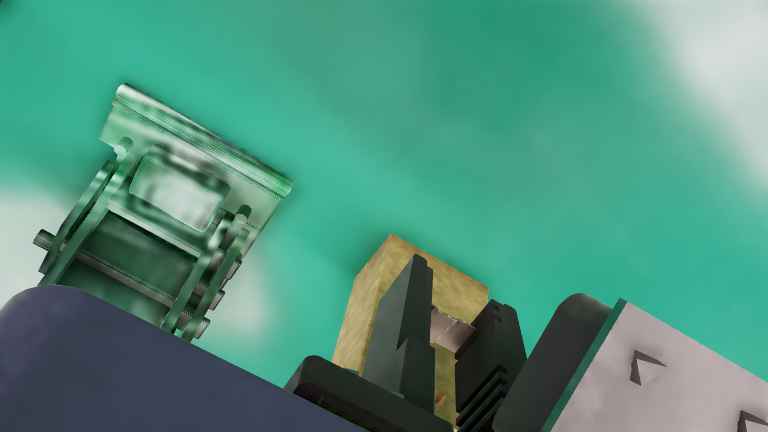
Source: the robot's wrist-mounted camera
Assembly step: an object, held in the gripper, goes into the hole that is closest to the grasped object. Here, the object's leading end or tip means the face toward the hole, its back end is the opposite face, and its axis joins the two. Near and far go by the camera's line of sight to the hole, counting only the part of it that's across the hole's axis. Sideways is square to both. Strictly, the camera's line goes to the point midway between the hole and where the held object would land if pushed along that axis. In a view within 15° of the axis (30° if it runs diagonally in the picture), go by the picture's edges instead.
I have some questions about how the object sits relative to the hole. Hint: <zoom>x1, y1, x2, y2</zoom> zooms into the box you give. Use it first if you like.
<zoom>300, 250, 480, 430</zoom>
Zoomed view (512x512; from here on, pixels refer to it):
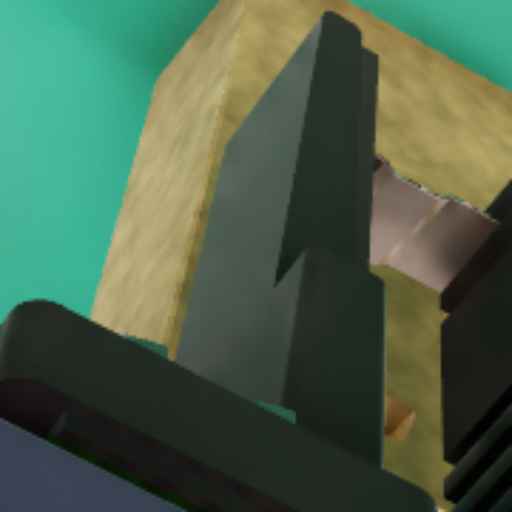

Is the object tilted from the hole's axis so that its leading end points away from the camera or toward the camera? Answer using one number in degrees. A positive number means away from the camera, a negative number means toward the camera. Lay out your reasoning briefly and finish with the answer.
Leading end at (361, 245)
10 mm back along its center line: (425, 179)
If it were straight, that would be at (425, 179)
The difference has a component of 0.2 px toward the camera
At about 7.47 px/mm, that's 0.2 / 7.47 = 0.0 mm
Its back end leans asin(0.0 / 10) = 0° that way
Answer: 0
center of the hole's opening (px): (322, 387)
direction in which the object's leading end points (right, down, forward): [-0.49, 0.64, 0.59]
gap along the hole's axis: 17.7 mm
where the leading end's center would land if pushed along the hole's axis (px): (258, 351)
